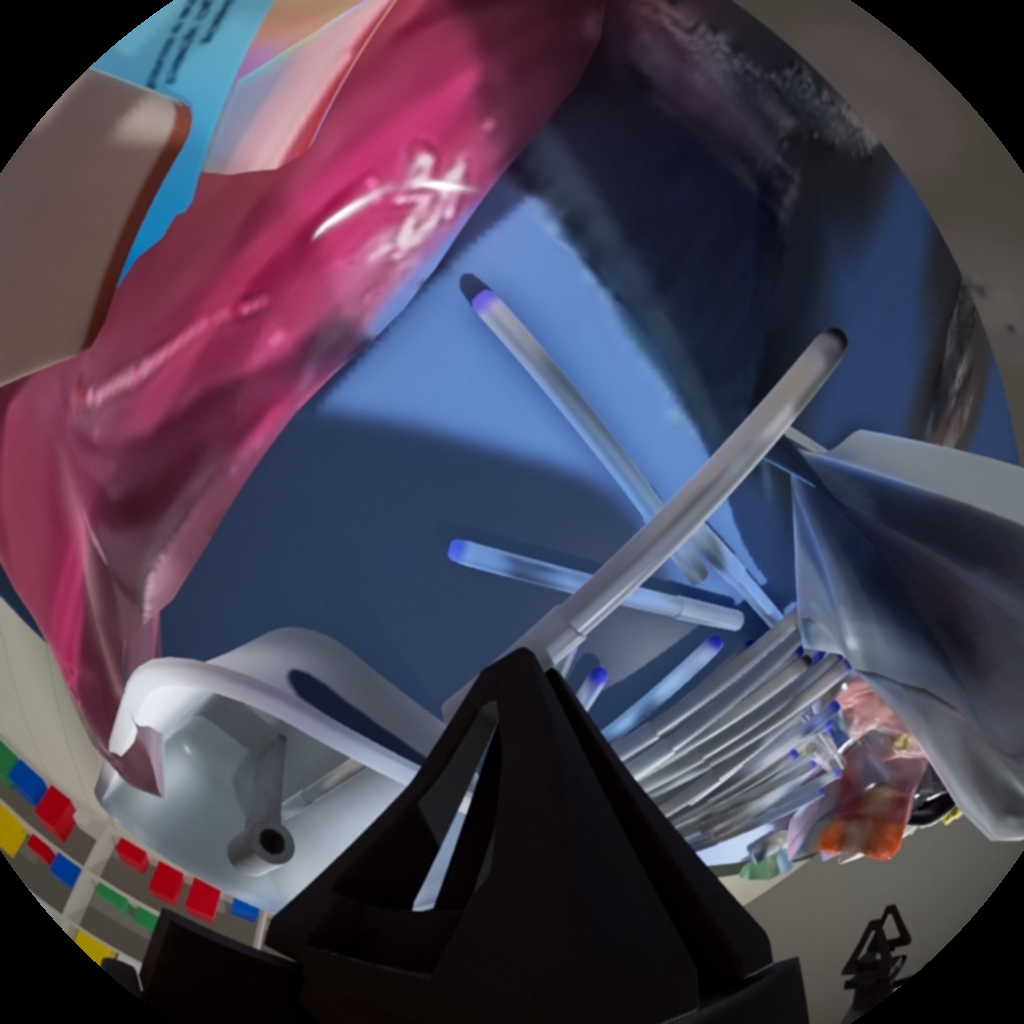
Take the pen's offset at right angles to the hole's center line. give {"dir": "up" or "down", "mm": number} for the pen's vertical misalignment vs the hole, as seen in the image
{"dir": "down", "mm": 5}
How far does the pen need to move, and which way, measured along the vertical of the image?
5 mm toward the top
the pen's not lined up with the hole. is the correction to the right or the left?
to the right
